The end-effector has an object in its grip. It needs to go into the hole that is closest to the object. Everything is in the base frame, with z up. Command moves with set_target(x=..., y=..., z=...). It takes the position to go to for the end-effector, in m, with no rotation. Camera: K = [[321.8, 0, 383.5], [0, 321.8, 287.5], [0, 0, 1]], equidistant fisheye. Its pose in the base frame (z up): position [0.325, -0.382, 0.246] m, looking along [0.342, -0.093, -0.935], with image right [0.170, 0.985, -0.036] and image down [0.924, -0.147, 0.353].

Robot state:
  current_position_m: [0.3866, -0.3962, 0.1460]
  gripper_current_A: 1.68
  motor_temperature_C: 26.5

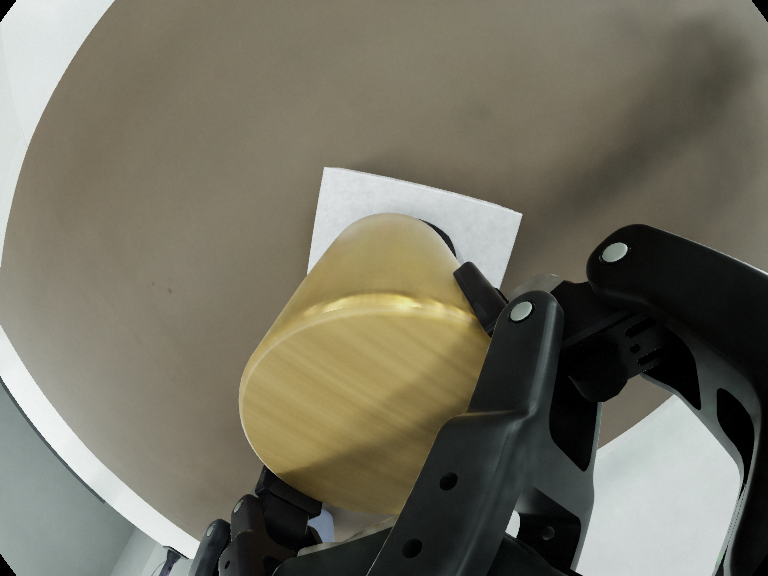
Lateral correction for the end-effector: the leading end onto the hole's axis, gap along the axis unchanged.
set_target(x=0.3929, y=-0.3909, z=0.1460)
